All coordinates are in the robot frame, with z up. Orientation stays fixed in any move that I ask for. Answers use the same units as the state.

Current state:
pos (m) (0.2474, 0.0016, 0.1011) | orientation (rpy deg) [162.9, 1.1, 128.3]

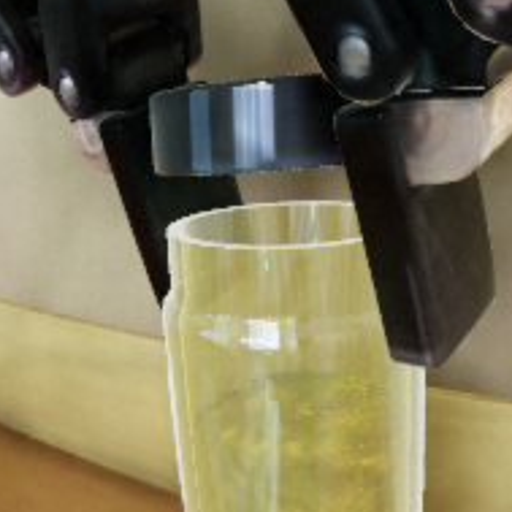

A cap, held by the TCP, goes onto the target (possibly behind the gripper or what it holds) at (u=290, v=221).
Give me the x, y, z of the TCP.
(0.2474, 0.0016, 0.1011)
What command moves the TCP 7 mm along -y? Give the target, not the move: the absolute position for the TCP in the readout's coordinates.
(0.2474, -0.0054, 0.1011)
